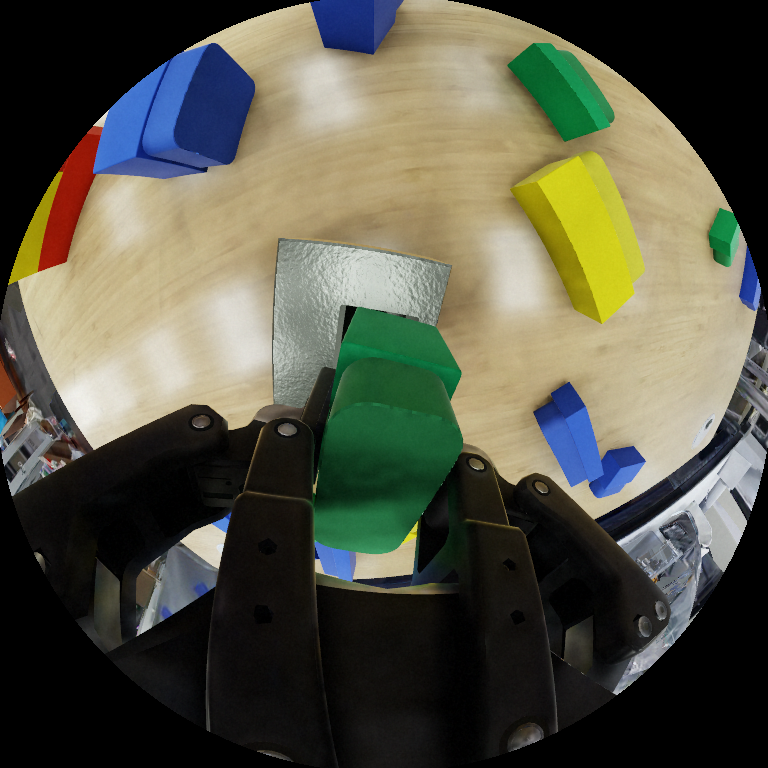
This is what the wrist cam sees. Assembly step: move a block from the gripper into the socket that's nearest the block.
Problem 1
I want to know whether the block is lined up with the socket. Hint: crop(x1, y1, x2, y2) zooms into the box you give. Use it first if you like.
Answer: crop(150, 170, 530, 550)
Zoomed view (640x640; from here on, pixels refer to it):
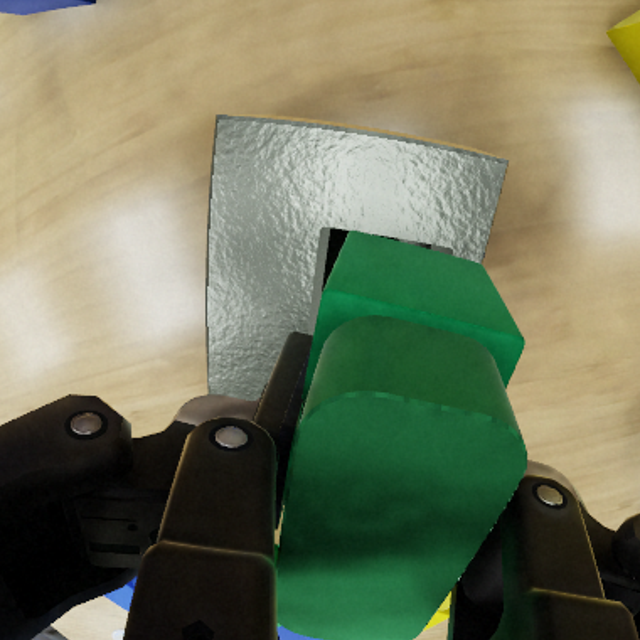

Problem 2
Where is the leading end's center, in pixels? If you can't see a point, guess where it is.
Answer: (383, 366)

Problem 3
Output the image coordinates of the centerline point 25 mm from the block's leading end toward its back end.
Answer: (380, 428)

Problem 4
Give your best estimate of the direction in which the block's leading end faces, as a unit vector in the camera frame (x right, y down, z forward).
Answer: [0.01, -0.49, 0.87]

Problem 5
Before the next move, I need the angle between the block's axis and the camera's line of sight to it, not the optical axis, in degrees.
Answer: 30.1

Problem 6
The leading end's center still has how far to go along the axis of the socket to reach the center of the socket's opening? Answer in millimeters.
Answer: 10 mm

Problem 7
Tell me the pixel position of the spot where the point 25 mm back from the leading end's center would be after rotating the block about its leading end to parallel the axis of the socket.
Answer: (384, 429)

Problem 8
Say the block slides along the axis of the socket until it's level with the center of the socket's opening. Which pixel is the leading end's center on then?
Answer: (383, 347)

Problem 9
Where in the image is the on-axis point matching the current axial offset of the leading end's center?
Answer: (365, 371)

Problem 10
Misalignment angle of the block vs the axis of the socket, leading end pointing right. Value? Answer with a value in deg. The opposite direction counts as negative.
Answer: +2.1

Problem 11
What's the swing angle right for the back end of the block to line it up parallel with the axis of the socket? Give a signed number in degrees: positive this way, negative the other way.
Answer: +2.1

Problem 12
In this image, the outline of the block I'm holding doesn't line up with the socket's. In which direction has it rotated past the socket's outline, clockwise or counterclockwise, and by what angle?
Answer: Clockwise, 4.1°.

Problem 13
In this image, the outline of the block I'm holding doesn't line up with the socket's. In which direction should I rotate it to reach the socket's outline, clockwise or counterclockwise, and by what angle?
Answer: Counterclockwise, 4.1°.

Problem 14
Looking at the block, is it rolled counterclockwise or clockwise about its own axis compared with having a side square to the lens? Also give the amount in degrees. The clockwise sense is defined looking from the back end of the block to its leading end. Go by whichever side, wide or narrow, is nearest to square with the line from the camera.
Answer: 11.3 degrees clockwise

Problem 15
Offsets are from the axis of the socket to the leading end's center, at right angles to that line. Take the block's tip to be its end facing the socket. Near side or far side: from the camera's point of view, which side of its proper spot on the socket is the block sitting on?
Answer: Near side

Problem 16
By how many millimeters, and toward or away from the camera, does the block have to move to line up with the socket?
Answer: 2 mm away from the camera.
